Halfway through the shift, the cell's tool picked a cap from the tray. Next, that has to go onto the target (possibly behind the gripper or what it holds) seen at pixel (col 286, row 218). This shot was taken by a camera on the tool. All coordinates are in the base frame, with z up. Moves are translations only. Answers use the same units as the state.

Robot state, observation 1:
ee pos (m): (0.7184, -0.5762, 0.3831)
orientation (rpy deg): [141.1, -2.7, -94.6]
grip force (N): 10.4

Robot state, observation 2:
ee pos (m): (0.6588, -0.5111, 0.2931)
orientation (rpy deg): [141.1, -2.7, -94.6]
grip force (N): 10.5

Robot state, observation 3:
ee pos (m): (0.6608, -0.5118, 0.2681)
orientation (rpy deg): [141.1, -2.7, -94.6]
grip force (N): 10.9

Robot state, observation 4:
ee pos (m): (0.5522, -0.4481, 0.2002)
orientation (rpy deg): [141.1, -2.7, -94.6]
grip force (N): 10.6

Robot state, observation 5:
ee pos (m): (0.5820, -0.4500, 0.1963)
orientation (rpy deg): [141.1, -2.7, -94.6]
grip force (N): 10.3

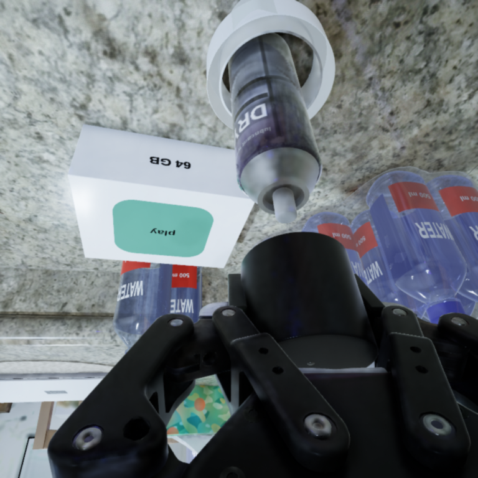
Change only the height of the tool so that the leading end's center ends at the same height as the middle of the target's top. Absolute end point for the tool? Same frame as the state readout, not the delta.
(0.5820, -0.4500, 0.1631)
